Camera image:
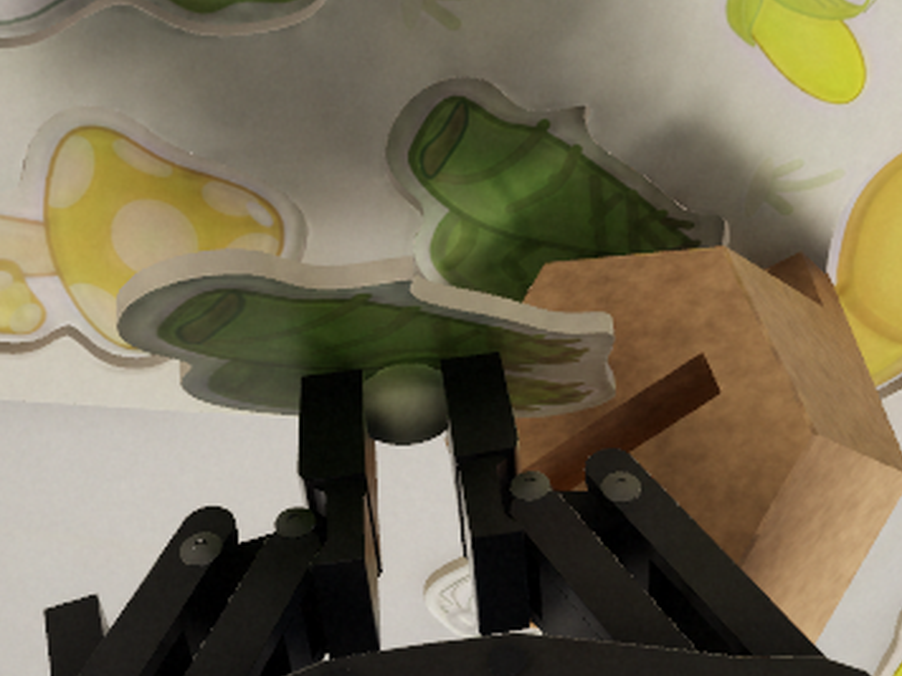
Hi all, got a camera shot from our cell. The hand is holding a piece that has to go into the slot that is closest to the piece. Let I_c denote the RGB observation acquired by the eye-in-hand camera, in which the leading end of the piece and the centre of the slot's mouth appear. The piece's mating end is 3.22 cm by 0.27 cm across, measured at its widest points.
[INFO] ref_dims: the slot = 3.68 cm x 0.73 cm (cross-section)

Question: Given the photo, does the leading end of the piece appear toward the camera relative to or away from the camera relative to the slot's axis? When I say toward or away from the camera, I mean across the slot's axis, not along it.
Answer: away

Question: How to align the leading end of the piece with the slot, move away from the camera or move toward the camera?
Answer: toward

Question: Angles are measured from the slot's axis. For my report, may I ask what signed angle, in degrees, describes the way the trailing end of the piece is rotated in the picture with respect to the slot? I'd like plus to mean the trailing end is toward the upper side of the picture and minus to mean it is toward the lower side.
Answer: -4°

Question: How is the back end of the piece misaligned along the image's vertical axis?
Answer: Tilted down

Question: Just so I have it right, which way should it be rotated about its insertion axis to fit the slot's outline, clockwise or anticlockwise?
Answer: Anticlockwise

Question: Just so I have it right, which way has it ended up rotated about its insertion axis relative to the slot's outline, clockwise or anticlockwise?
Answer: Clockwise

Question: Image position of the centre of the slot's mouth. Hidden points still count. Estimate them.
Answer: (613, 436)

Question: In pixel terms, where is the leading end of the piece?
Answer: (592, 398)

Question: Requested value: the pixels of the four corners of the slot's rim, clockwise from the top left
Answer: (512, 475), (702, 350), (721, 393), (527, 517)

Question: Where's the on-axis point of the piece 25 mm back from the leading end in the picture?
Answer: (487, 371)

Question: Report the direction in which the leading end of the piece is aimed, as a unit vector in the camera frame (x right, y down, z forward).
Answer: [0.56, 0.23, 0.79]

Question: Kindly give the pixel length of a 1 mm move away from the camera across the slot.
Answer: 5.6

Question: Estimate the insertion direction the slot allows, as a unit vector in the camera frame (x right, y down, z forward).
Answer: [0.55, 0.30, 0.78]

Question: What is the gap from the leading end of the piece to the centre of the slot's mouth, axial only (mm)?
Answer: 5.3

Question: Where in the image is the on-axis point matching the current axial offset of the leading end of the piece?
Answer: (593, 429)

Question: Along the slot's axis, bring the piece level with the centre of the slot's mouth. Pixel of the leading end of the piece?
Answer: (611, 405)

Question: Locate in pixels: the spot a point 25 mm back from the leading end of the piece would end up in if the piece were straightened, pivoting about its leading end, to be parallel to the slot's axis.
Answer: (490, 359)
